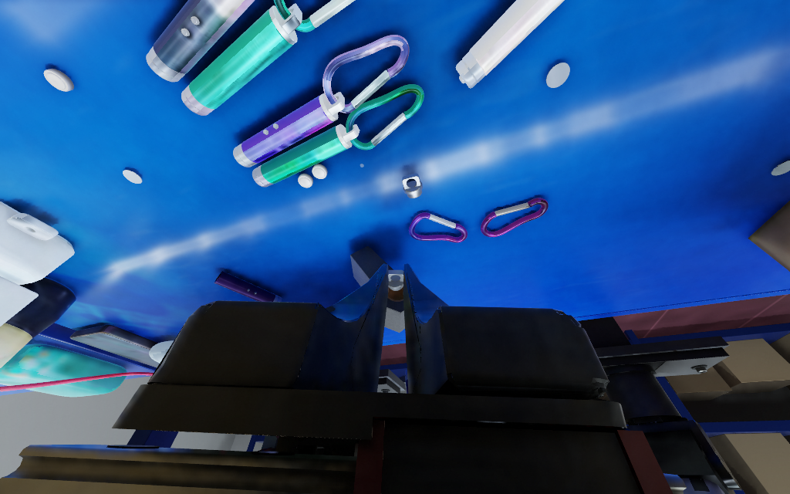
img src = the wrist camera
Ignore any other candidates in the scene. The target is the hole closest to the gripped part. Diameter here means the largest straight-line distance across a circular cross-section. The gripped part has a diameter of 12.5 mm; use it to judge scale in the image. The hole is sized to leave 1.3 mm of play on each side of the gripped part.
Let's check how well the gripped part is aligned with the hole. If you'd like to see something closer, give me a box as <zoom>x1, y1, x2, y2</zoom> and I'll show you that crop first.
<zoom>340, 230, 440, 330</zoom>
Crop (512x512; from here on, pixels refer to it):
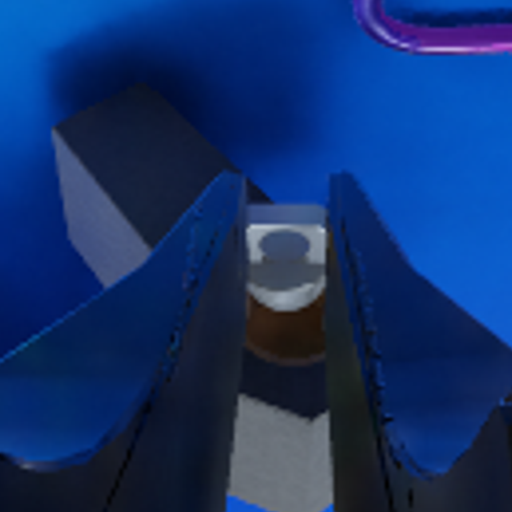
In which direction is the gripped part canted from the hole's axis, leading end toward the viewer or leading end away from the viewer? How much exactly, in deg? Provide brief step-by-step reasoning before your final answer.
Leading end at (285, 280)
10 mm back along its center line: (284, 232)
If it were straight, that would be at (287, 233)
The difference has a component of 1.1 px away from the viewer
At about 6.45 px/mm, that's 1.1 / 6.45 = 0.2 mm
Its back end leans asin(0.2 / 10) = 1° that way, so its leading end points toward the viewer
Final answer: toward, 1°
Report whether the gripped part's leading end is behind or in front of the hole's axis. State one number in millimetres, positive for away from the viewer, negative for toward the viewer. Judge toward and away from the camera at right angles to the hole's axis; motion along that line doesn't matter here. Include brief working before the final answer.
Leading end at (285, 280), hole at (293, 311)
Gap along the axis ≈ 13.4 mm
Pushed straight in, it lands at (282, 337)
Its miss has a component of 26.4 px toward the viewer
Scale that way ≈ 6.13 px/mm
Offset = 26.4 / 6.13 = 4.3 mm
Final answer: -4.3
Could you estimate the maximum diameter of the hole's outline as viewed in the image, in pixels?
109 px
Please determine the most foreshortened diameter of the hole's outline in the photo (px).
91 px
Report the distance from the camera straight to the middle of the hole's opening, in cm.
17.6 cm
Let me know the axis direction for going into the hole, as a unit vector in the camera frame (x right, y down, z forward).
[-0.02, 0.70, 0.72]
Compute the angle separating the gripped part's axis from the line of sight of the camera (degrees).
36°
